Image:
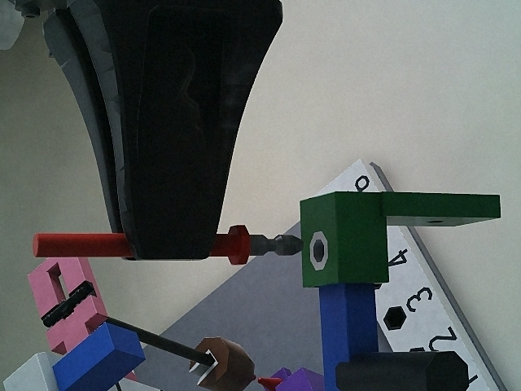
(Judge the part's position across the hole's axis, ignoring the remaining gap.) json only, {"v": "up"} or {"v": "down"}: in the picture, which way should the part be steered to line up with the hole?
{"v": "down"}
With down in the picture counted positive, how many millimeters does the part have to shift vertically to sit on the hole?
2 mm
